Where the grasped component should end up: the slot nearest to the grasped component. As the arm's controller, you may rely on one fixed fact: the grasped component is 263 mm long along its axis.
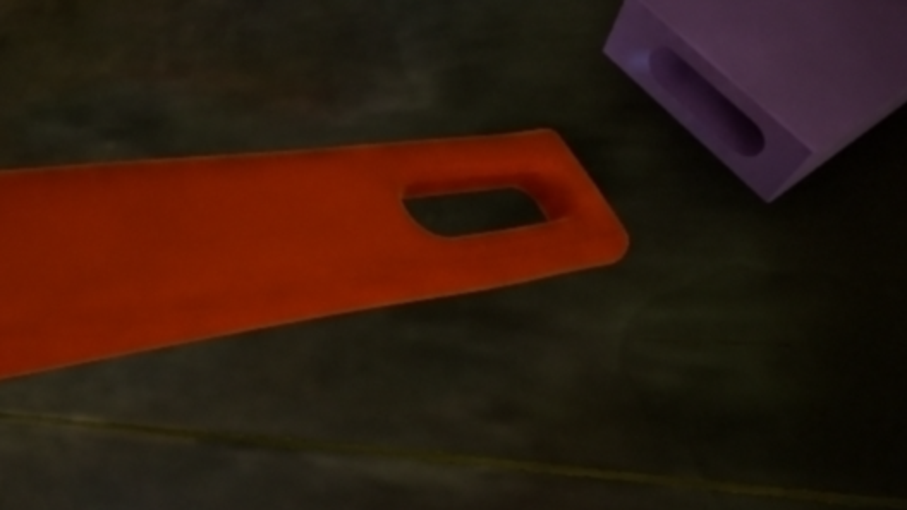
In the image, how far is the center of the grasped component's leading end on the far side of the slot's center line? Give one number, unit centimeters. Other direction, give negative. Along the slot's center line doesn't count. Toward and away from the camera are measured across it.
-0.5

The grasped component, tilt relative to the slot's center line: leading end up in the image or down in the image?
Down

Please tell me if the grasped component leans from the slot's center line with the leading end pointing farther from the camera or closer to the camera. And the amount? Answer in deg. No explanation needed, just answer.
27° farther

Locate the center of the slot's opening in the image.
(703, 101)

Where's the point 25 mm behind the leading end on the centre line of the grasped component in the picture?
(453, 209)

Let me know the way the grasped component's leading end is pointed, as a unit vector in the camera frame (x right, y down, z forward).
[0.83, -0.08, 0.56]

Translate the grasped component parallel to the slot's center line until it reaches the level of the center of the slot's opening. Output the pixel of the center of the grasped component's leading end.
(726, 96)

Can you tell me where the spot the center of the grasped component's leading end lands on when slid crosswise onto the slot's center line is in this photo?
(566, 194)

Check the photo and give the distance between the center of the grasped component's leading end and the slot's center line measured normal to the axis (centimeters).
0.5

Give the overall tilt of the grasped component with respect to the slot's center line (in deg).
32
